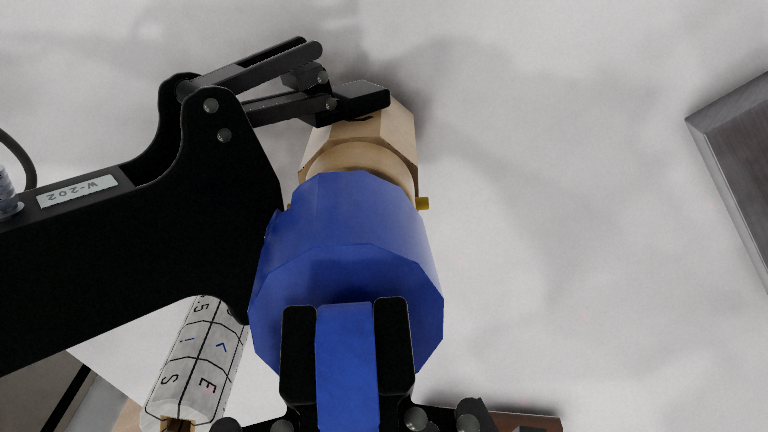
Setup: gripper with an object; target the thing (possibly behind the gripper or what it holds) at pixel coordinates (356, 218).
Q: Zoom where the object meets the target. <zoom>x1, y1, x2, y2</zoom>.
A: <zoom>170, 52, 550, 432</zoom>
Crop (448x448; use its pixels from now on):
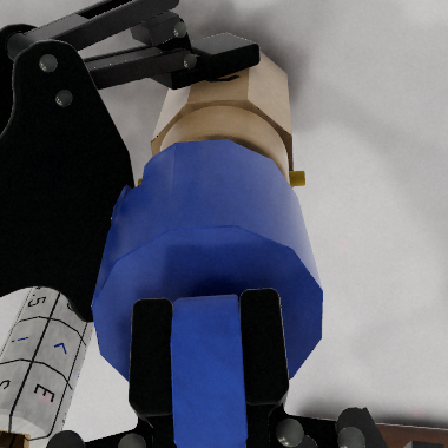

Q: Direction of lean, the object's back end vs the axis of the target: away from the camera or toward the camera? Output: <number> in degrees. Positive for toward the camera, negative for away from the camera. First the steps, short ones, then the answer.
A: If it were straight, the object would be seen about 34° from end-on
It's seen about 31° from end-on
Its back end leans 34 - 31 = 3° toward the camera, so its leading end points away from the camera
Answer: 3

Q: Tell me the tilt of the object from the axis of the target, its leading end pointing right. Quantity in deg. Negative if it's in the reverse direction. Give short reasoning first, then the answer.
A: Leading end at (207, 222)
50 mm back along its center line: (210, 353)
If it were straight, that would be at (191, 360)
The difference has a component of 18.4 px right
At about 5.01 px/mm, that's 18.4 / 5.01 = 3.7 mm
Its back end leans asin(3.7 / 50) = 4° that way, so its leading end points left
Answer: -4

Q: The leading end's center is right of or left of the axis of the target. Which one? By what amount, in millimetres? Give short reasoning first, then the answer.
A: Leading end at (207, 222), target at (220, 196)
Gap along the axis ≈ 10.1 mm
Pushed straight on, it lands at (210, 202)
Its miss has a component of 9.3 px left
Scale that way ≈ 3.6 px/mm
Offset = 9.3 / 3.6 = 2.6 mm
Answer: 2.6 mm left

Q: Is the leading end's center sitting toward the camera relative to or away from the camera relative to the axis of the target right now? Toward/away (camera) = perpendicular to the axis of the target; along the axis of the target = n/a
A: Away

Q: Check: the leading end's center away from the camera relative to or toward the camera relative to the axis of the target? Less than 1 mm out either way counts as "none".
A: Away

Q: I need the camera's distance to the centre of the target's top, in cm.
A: 18.2 cm

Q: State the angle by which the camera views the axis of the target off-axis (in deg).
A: 31

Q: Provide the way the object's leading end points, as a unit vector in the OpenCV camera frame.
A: [-0.07, -0.48, 0.87]
